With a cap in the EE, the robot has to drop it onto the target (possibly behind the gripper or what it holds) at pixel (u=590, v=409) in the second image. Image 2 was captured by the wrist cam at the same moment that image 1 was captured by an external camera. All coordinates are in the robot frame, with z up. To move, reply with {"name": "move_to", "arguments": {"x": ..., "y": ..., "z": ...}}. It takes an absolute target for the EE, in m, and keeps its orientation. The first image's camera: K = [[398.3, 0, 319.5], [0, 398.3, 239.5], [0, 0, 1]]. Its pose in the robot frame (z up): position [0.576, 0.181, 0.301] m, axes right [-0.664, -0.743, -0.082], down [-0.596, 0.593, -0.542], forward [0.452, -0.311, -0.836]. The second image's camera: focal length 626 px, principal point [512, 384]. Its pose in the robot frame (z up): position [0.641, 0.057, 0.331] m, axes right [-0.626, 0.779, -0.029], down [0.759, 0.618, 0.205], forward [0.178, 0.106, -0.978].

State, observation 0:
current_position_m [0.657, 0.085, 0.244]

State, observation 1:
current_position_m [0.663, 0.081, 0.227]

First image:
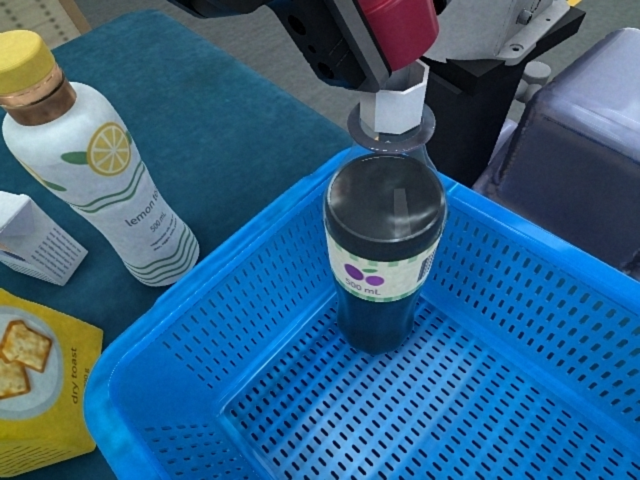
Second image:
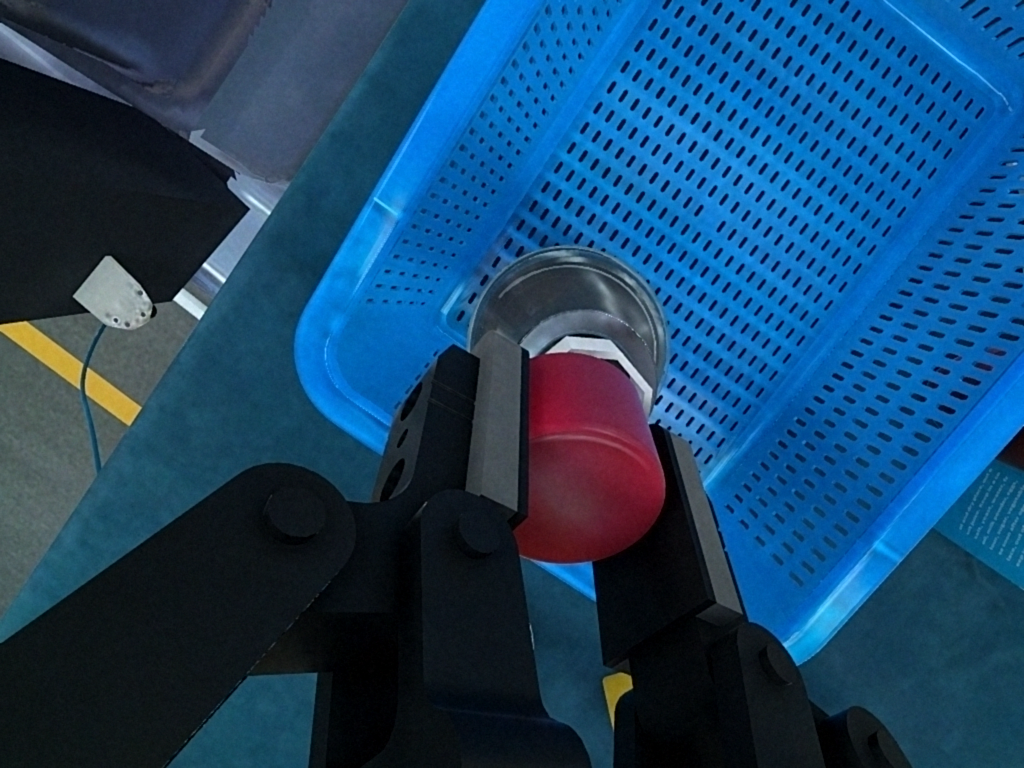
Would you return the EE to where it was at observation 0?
{"name": "move_to", "arguments": {"x": 0.657, "y": 0.085, "z": 0.244}}

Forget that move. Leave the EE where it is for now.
{"name": "move_to", "arguments": {"x": 0.663, "y": 0.081, "z": 0.227}}

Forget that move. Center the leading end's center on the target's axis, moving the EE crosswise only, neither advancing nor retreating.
{"name": "move_to", "arguments": {"x": 0.659, "y": 0.085, "z": 0.227}}
